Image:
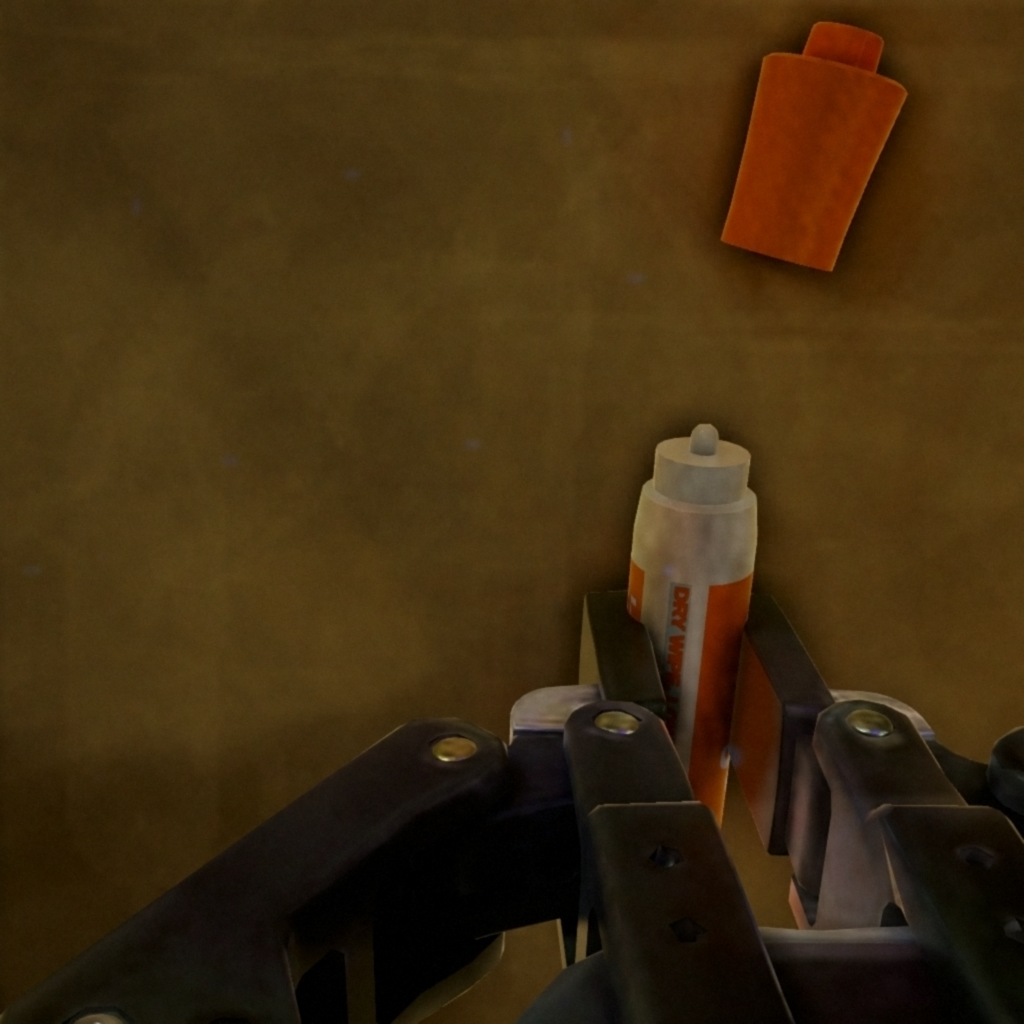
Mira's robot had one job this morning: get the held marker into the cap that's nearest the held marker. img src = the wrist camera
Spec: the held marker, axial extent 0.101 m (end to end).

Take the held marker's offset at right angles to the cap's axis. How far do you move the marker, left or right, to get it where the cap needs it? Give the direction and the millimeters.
2 mm right
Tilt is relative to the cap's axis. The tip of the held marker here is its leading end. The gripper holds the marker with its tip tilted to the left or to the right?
The tip is tilted to the left.
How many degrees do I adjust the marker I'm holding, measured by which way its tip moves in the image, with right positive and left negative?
11.4°
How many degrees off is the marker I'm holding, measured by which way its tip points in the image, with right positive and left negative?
-11.4°
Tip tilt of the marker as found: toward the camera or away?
As found, the tip is tilted 6.3° toward the camera.
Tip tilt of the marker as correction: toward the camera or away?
As correction, the tip should be tilted 6.3° away from the camera.
